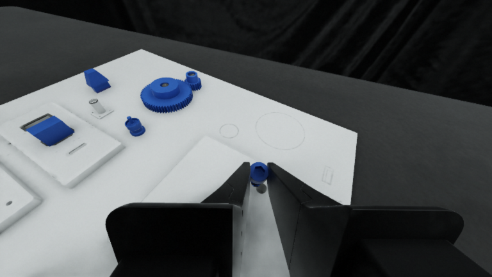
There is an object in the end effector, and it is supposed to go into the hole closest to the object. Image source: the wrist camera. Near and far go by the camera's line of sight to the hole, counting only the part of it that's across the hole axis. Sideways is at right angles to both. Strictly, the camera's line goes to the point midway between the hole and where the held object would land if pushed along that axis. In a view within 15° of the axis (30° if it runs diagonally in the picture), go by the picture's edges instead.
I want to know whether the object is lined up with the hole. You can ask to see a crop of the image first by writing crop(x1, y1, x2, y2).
crop(220, 120, 320, 220)
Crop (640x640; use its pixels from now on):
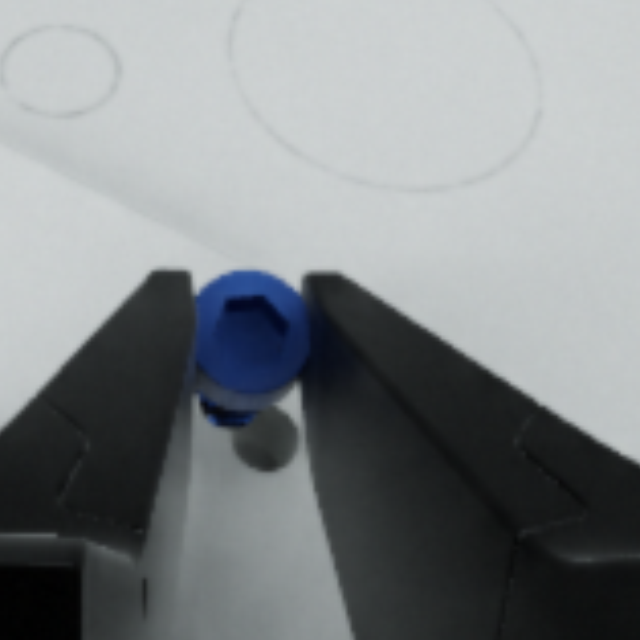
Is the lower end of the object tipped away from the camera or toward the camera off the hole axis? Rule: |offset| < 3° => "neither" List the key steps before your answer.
Lower end at (229, 395)
20 mm back along its center line: (243, 351)
If it were straight, that would be at (252, 319)
The difference has a component of 31.7 px toward the camera
At about 8.17 px/mm, that's 31.7 / 8.17 = 3.9 mm
Its top leans asin(3.9 / 20) = 11° that way, so its lower end points away from the camera
=> away
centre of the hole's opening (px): (264, 436)
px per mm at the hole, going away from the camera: 7.2
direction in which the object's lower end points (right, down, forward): [-0.02, 0.47, 0.88]
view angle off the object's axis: 14°
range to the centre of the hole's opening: 14.2 cm
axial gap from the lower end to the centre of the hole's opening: 9.1 mm
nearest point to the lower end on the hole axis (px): (276, 408)
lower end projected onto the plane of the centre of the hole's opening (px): (220, 423)
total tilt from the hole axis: 11°
